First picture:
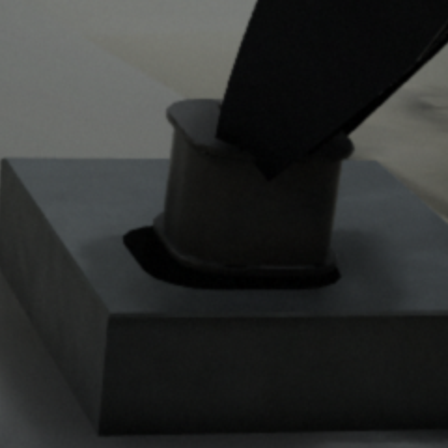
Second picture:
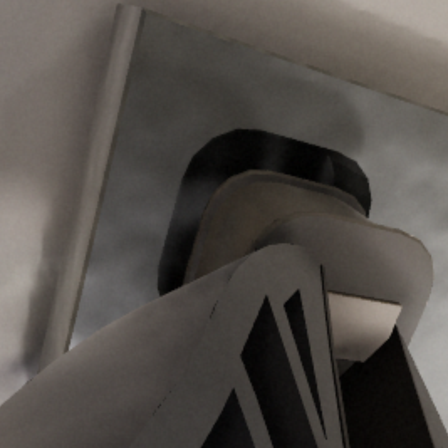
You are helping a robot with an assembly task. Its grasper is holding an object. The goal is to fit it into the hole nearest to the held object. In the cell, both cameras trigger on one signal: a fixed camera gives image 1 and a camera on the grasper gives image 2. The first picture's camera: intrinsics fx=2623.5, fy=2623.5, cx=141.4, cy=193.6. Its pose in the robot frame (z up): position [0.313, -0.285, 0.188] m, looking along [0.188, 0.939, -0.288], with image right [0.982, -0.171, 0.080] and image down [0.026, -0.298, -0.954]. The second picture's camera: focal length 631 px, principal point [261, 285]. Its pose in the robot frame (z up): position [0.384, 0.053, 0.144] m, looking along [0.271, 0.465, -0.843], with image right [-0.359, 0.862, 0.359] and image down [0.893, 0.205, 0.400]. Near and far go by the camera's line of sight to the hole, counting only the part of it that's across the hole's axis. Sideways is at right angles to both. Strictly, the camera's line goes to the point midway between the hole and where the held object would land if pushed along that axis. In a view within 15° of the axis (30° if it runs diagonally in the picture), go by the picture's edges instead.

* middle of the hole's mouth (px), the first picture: [230, 256]
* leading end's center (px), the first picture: [244, 245]
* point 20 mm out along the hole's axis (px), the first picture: [242, 134]
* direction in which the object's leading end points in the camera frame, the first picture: [-0.11, 0.94, 0.32]
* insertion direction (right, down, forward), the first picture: [-0.08, 0.95, 0.29]
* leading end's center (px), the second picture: [275, 262]
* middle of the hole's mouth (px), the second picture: [268, 242]
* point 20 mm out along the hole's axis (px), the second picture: [327, 297]
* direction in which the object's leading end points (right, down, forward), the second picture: [-0.32, -0.41, 0.86]
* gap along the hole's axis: 0.0012 m
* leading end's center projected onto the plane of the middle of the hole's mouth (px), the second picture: [272, 259]
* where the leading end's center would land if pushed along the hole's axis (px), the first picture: [243, 253]
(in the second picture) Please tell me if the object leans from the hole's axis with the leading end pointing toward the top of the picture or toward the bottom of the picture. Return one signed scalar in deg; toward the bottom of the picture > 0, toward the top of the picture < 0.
-2
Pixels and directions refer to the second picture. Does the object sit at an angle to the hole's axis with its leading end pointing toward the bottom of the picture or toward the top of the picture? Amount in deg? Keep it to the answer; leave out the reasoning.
2° up
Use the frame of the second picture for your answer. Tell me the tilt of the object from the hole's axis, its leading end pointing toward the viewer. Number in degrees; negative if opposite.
-2
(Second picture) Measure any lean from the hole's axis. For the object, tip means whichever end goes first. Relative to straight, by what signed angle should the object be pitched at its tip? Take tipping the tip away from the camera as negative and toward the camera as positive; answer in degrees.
+2°
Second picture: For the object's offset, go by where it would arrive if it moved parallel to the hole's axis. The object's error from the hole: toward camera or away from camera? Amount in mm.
Away from camera, 2.6 mm.
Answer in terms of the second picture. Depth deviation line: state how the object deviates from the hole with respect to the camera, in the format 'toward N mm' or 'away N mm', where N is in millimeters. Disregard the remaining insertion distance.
away 2.6 mm
